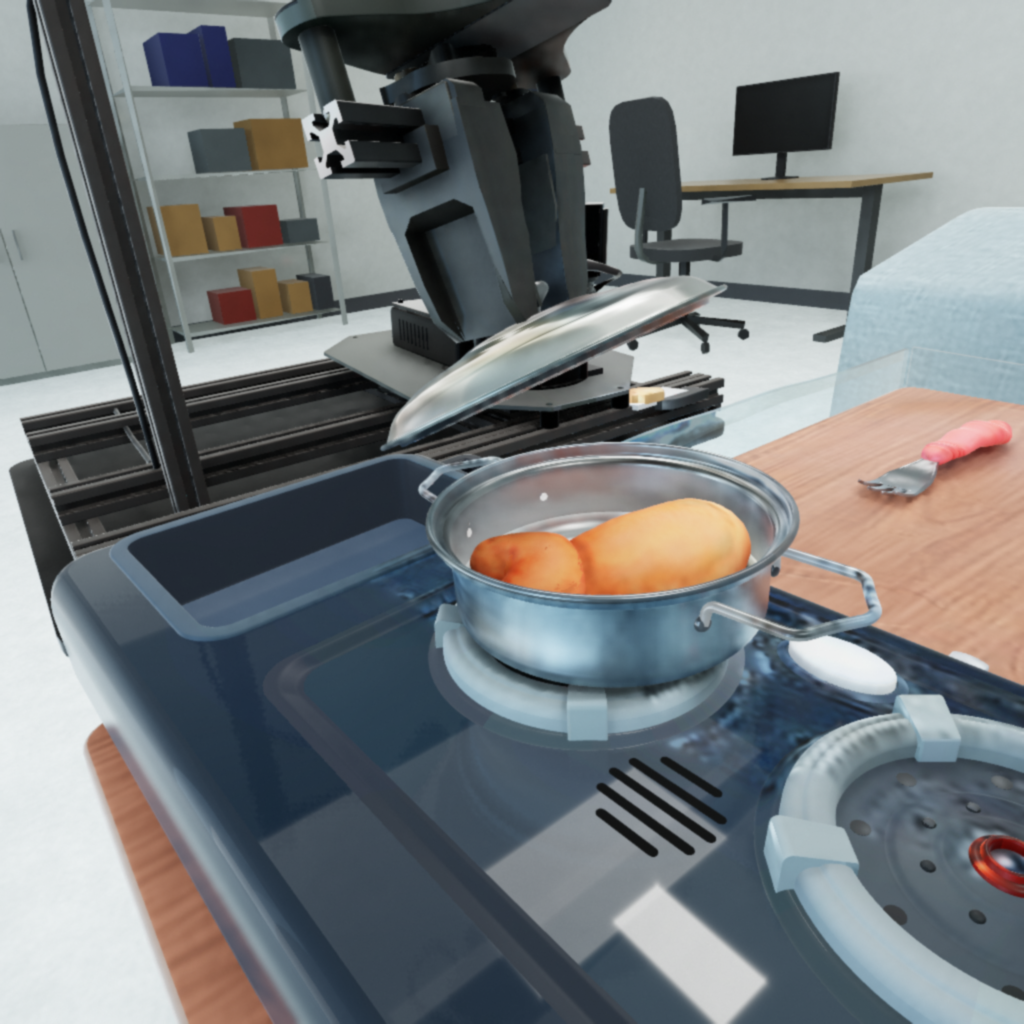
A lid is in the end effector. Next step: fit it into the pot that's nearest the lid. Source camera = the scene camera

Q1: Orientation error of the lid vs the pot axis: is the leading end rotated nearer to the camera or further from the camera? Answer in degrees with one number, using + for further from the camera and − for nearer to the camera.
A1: -14.0
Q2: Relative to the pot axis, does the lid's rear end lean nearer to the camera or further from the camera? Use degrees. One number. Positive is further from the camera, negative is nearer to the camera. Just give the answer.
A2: +14.0
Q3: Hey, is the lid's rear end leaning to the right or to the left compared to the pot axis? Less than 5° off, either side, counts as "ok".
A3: left
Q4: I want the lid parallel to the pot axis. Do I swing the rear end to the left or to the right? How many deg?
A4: right, 22.7°
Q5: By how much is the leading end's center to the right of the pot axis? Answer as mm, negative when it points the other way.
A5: -13.8
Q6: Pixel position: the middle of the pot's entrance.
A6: (606, 504)
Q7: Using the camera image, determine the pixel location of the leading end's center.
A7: (551, 378)
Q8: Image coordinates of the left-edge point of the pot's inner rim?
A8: (433, 508)
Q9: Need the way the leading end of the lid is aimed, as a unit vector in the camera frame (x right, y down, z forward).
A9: [0.42, 0.90, 0.14]
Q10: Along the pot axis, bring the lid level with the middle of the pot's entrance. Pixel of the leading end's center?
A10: (556, 506)
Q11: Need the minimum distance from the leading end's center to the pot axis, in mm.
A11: 13.8 mm
